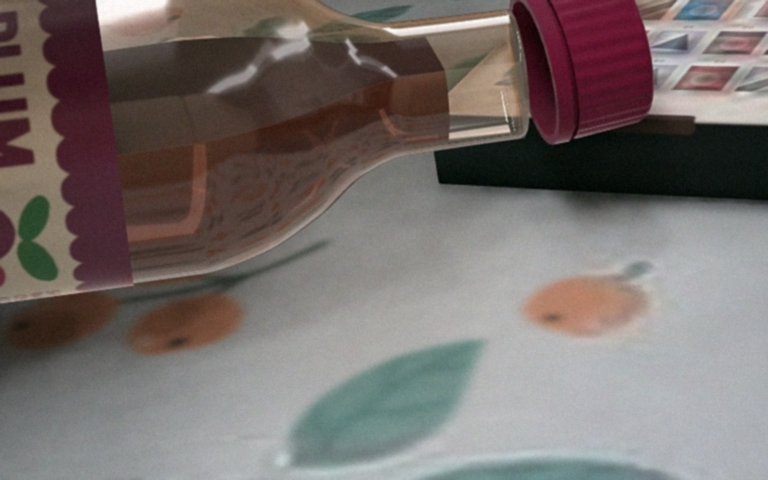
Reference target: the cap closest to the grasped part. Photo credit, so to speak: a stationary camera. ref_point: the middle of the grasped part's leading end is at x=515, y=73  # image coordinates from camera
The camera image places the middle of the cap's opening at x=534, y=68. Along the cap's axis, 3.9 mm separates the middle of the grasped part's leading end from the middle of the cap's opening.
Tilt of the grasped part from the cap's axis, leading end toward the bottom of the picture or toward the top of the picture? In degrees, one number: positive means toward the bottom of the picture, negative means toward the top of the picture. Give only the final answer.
+6.8
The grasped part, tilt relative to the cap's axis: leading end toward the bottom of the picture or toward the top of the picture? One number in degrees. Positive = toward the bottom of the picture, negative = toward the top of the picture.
+6.8
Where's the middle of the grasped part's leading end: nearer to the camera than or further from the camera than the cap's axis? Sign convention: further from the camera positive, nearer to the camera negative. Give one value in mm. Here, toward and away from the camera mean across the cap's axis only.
0
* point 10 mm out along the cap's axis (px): x=485, y=80
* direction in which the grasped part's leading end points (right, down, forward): [0.98, -0.13, 0.12]
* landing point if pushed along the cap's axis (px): x=534, y=68
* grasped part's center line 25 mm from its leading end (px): x=389, y=89
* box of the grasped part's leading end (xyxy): [501, 8, 530, 137]
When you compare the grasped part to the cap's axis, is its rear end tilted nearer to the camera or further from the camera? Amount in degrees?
further, 1.6°
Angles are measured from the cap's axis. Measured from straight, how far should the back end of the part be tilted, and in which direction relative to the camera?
1.6°, toward the camera
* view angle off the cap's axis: 76.6°
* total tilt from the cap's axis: 7.0°
